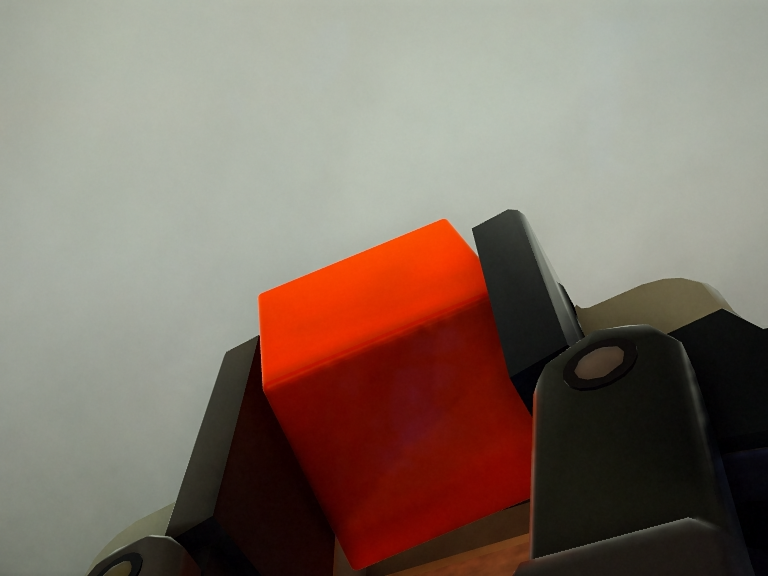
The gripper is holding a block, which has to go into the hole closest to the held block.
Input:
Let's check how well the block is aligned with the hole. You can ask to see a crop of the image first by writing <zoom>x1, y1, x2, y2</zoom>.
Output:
<zoom>190, 116, 650, 576</zoom>
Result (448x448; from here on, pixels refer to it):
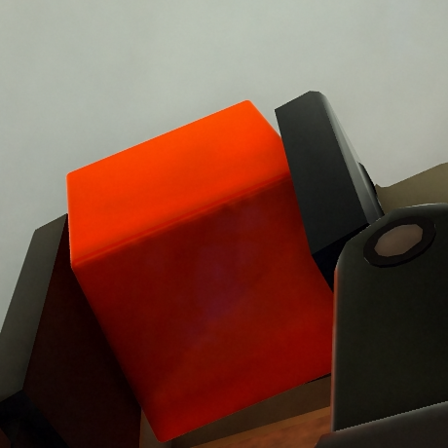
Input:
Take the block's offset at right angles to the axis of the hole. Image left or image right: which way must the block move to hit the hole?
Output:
Image left
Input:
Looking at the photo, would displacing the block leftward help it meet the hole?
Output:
Yes
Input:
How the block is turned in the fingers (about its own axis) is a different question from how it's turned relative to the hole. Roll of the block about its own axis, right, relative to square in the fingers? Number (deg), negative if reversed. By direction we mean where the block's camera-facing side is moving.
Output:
10
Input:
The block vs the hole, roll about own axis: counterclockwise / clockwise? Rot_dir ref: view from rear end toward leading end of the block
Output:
counterclockwise
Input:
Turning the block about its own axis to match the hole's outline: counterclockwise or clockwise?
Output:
clockwise
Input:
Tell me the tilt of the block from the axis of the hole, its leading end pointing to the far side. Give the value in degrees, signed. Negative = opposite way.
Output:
5
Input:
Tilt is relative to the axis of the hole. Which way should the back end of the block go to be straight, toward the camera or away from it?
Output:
Away from the camera, by 5°.
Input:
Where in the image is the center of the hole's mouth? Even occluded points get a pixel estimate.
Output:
(227, 366)
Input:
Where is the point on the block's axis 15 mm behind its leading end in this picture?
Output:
(206, 256)
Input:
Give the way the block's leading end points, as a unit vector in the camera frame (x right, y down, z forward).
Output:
[0.34, 0.86, 0.38]
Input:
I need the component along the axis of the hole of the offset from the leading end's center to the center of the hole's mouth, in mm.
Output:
3.4 mm
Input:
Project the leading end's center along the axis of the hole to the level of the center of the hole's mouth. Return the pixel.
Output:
(248, 359)
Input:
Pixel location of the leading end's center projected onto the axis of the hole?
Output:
(219, 347)
